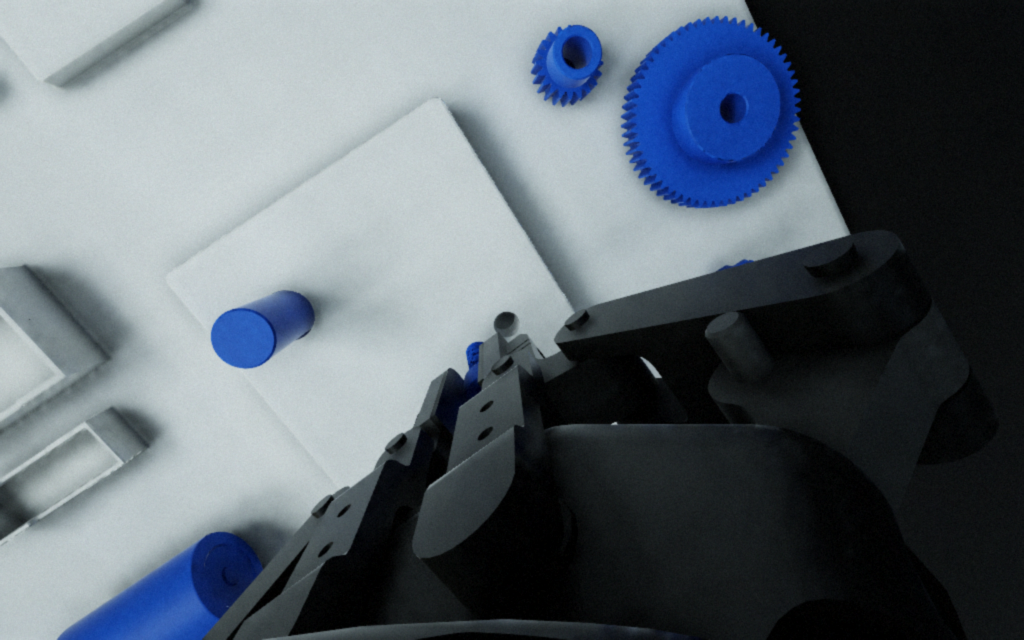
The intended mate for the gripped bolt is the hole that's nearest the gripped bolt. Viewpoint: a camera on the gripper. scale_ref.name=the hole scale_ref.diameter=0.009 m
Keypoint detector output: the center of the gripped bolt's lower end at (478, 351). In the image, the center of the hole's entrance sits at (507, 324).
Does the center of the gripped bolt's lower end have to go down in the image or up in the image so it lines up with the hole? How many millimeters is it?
up, 7.8 mm
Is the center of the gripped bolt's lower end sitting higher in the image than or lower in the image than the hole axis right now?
lower
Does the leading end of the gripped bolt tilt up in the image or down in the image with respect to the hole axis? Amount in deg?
Unclear from this view: probably between 36° up and 1° up. I'd look again from closer, or from another side.
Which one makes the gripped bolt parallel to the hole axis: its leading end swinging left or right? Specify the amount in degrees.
Hard to tell from this view: somewhere between 13° left and 22° right. A closer look or another angle would help.
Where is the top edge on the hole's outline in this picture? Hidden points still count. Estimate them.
(507, 311)
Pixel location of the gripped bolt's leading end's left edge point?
(465, 352)
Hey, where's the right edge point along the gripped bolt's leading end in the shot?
(490, 351)
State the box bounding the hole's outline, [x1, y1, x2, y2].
[494, 312, 519, 337]
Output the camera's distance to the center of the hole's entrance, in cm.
17.2 cm
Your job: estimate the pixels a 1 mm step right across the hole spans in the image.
2.8
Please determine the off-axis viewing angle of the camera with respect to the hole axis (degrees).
13°
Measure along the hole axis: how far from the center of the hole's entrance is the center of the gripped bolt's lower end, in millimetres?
Hard to tell when looking along the axis: probably 1 to 19 mm. A side view would settle it.
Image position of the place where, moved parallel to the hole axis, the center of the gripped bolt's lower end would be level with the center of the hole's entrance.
(476, 347)
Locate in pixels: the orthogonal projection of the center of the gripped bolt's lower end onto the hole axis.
(509, 328)
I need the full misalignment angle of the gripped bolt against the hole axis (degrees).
11°
